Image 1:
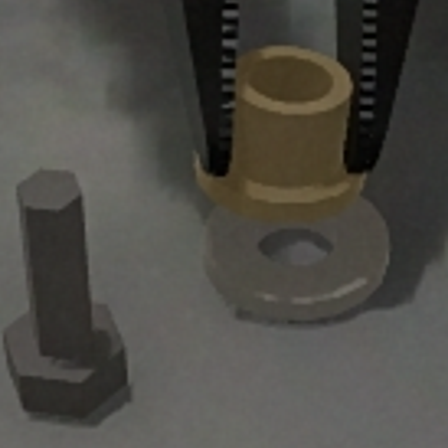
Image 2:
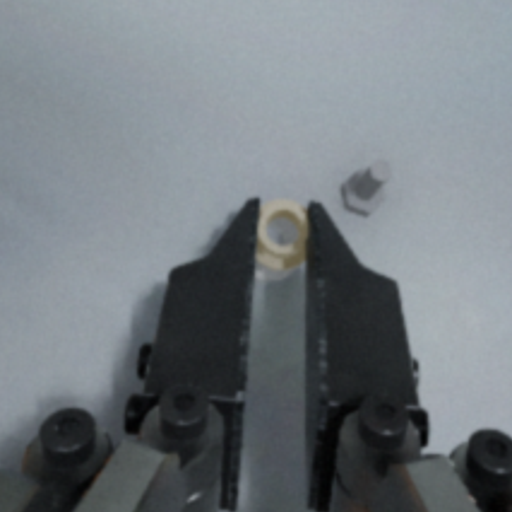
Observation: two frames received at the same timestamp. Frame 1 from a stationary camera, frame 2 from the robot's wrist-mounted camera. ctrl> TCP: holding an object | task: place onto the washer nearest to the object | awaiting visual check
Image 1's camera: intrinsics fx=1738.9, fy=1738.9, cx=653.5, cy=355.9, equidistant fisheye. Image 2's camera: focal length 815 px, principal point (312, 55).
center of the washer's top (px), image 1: (295, 237)
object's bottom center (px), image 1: (279, 172)
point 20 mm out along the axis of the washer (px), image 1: (304, 43)
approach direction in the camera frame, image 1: [-0.17, 0.70, 0.70]
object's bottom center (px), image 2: (281, 235)
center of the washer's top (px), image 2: (270, 240)
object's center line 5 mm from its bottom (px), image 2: (282, 230)
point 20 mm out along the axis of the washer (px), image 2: (282, 217)
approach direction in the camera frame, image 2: [-0.16, 0.42, 0.89]
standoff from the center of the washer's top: 7.0 mm
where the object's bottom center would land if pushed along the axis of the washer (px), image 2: (277, 242)
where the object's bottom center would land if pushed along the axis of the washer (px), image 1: (277, 236)

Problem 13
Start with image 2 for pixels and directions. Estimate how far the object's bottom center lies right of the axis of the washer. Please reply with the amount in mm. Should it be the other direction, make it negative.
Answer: 1.5

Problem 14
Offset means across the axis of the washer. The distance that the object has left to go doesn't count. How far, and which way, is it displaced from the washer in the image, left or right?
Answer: 1.5 mm right

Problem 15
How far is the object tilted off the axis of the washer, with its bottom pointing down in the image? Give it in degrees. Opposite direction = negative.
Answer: -3.8

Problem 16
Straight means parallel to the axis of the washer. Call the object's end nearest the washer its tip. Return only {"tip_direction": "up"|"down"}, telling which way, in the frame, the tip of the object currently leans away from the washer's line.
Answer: {"tip_direction": "up"}

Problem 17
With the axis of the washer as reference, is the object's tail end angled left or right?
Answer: left

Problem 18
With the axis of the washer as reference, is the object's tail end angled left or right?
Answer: left
